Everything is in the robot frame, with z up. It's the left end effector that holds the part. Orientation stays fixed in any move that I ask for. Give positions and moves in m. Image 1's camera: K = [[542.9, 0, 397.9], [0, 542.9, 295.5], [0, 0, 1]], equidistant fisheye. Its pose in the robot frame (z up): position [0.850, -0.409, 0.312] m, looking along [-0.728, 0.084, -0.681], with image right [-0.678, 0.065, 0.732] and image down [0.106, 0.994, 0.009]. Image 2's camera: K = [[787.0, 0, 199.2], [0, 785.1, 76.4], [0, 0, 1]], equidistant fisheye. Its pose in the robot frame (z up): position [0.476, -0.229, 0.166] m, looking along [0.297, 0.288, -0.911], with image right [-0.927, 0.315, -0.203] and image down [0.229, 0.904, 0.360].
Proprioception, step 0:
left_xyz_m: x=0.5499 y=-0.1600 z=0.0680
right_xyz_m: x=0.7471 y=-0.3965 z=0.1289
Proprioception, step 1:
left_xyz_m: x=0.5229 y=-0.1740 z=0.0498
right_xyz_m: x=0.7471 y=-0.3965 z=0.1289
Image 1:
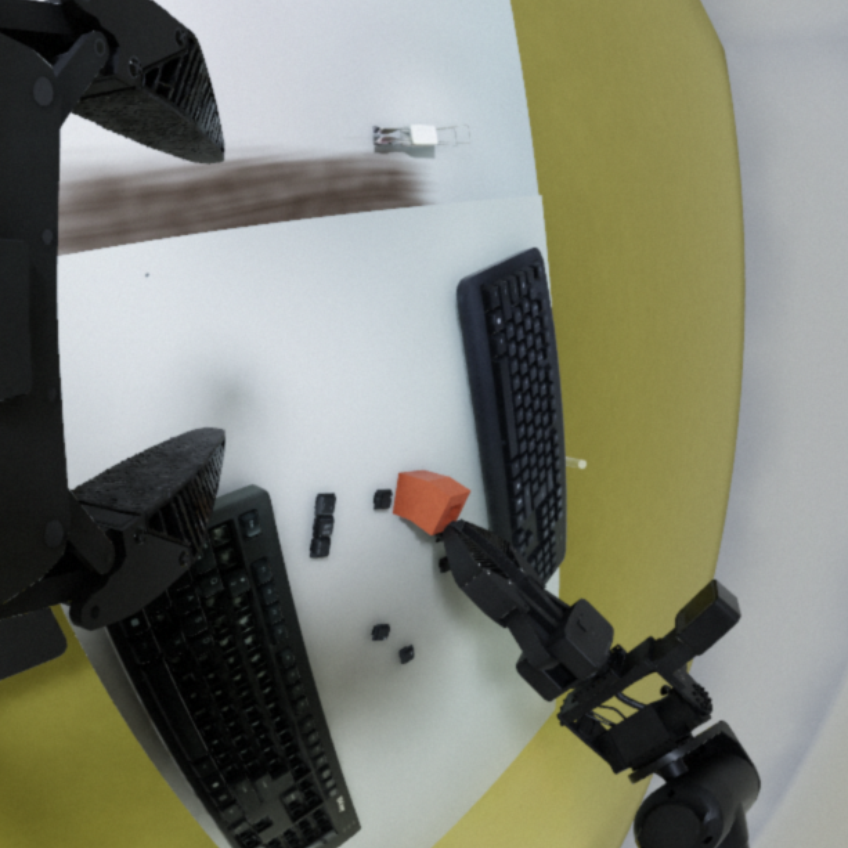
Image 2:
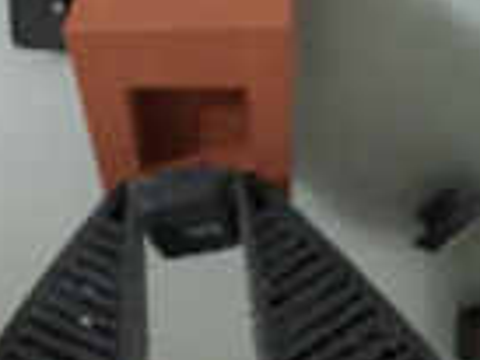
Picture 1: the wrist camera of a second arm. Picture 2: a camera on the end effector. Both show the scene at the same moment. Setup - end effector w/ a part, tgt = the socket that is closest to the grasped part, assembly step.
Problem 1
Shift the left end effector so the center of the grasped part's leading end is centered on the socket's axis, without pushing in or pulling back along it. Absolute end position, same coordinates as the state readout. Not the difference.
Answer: x=0.5191 y=-0.1831 z=0.0530
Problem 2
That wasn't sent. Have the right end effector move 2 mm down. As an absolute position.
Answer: x=0.7471 y=-0.3965 z=0.1269
